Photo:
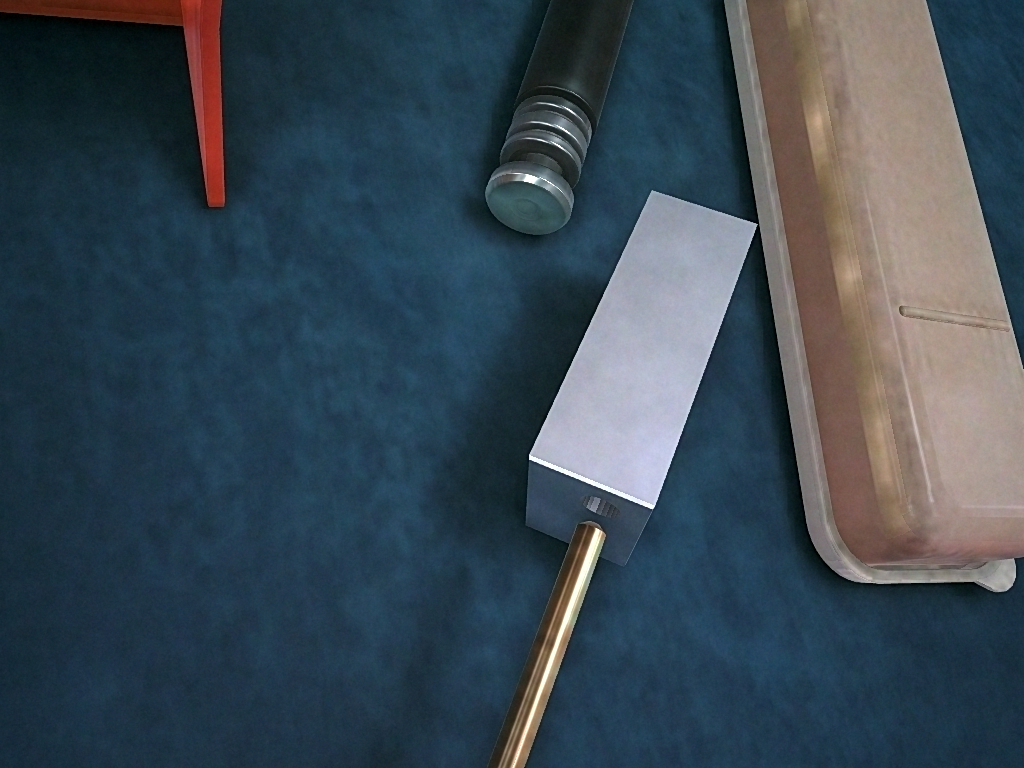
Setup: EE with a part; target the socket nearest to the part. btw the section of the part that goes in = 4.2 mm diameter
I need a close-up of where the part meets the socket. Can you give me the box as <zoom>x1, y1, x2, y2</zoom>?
<zoom>440, 420, 780, 760</zoom>
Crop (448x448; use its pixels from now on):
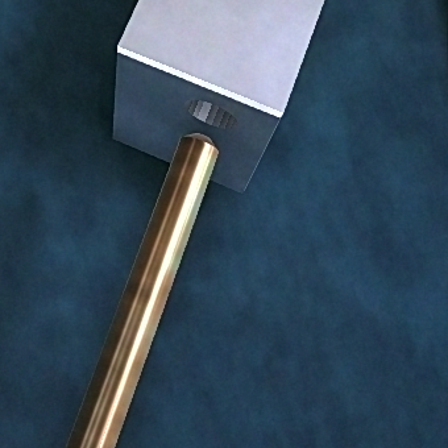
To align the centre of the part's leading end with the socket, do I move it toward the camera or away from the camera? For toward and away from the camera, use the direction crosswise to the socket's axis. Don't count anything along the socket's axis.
Away
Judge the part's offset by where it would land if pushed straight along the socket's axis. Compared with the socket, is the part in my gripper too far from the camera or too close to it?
It's too close to the camera.
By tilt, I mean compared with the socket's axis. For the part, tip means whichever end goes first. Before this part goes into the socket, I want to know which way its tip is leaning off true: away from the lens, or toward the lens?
Toward the lens
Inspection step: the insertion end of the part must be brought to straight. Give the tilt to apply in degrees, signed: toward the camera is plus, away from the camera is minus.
-4°
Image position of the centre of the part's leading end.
(202, 136)
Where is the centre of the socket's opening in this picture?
(211, 114)
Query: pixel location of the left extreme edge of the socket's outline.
(184, 103)
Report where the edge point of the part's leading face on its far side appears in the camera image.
(200, 141)
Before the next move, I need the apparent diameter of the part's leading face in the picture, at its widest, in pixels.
41 px
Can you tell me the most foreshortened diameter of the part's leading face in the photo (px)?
11 px
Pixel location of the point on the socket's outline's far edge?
(207, 123)
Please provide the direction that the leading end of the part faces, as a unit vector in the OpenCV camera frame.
[0.37, -0.84, 0.39]
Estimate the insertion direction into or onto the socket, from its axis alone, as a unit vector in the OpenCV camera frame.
[0.40, -0.80, 0.44]
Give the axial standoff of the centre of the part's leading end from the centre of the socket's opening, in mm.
3.9 mm
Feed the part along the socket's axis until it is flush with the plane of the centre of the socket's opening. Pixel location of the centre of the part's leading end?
(215, 104)
